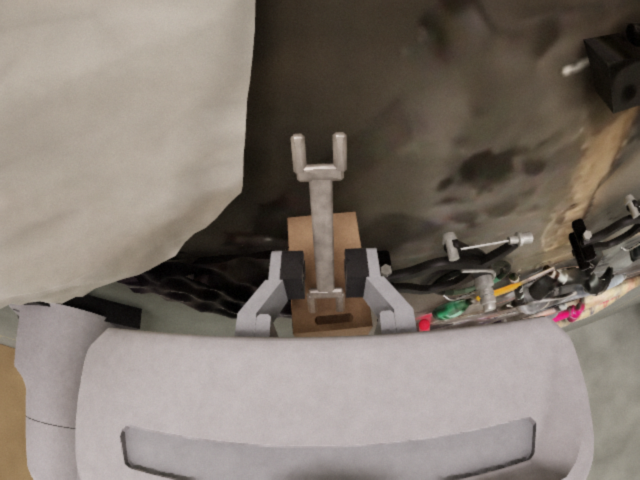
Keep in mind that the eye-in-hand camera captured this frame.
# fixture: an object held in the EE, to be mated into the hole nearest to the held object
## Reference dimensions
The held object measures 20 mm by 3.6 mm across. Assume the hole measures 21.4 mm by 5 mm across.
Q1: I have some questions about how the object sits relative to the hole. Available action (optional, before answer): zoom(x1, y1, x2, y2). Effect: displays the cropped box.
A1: zoom(260, 200, 420, 360)
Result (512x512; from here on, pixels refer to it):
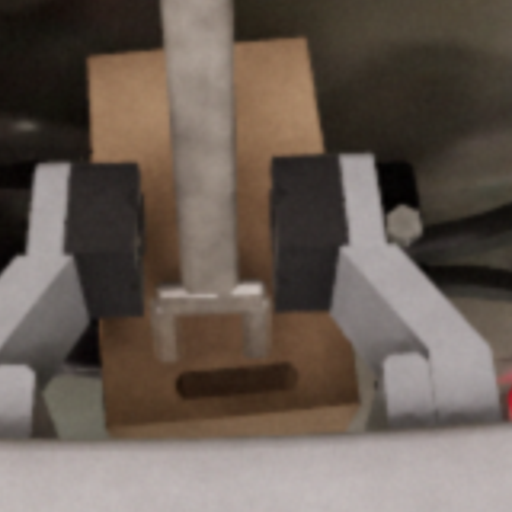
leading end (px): (213, 357)
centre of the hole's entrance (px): (237, 381)
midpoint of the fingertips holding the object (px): (205, 175)
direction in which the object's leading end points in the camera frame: [0.04, 0.77, 0.64]
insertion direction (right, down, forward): [0.04, 0.46, 0.89]
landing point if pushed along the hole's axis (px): (213, 358)
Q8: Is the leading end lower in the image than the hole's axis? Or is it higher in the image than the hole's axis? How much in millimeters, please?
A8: higher, 4 mm
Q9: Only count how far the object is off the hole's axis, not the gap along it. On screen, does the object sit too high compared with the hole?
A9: Yes
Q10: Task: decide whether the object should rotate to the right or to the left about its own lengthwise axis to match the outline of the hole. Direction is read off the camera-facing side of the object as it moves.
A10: right
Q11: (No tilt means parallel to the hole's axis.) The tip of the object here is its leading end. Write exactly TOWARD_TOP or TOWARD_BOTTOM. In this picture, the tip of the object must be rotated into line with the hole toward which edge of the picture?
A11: TOWARD_TOP
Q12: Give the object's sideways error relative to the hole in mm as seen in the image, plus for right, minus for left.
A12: -4 mm
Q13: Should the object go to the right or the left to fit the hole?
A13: It should go to the right.
